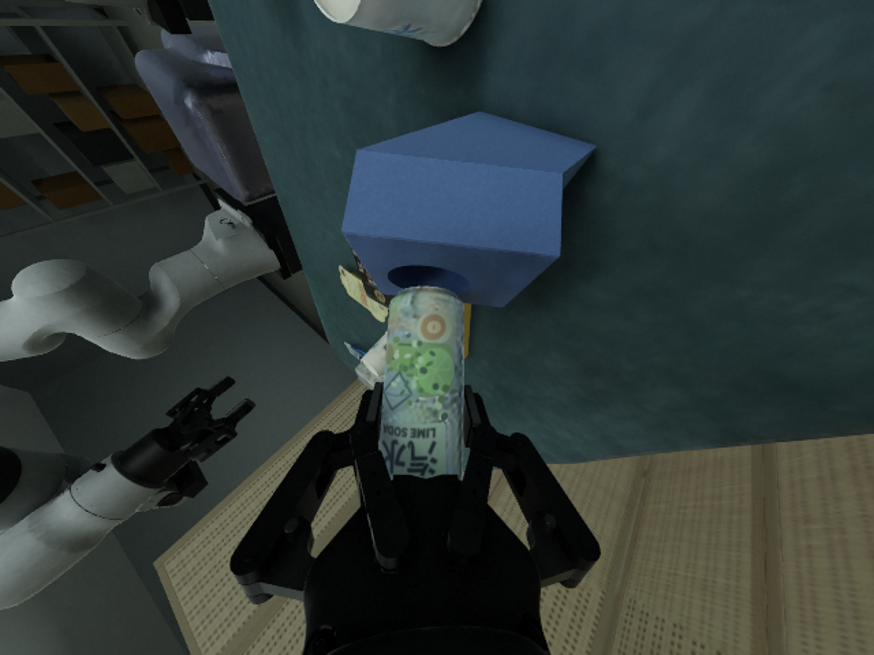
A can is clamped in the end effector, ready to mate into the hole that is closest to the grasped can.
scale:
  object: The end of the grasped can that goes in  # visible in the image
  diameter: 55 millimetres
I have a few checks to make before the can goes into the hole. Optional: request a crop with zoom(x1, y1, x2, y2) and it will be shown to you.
zoom(220, 190, 570, 540)
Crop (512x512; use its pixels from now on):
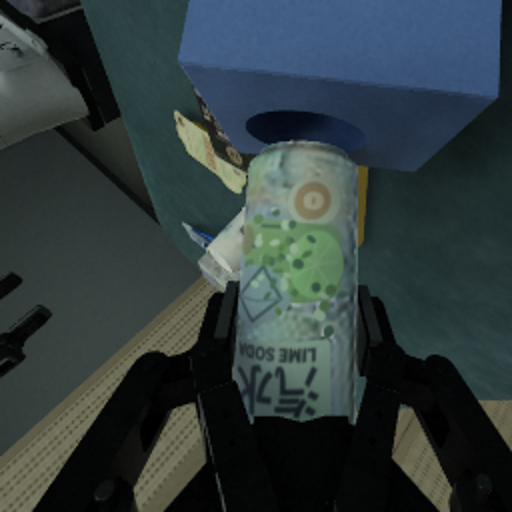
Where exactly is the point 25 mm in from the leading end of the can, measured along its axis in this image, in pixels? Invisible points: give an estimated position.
[302, 203]
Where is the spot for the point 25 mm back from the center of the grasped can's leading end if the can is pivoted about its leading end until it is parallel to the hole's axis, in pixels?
[298, 203]
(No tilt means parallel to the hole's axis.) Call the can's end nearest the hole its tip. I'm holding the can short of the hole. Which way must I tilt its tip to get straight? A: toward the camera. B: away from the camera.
A
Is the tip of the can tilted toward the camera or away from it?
away
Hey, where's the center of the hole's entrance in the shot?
[306, 135]
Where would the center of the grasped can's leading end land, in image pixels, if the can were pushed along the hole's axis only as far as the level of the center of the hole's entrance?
[305, 147]
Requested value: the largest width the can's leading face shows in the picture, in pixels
87 px
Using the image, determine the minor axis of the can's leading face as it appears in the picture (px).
29 px
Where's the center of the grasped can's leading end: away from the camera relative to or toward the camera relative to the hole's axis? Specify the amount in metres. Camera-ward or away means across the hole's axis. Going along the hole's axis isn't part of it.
Can't tell exactly from this view: somewhere between 0.014 m away and 0.026 m away. A closer look or another angle would help.
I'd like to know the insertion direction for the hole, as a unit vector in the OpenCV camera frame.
[0.11, -0.98, 0.17]
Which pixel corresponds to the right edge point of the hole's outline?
[365, 143]
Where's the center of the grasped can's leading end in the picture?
[304, 155]
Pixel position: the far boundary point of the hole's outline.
[304, 153]
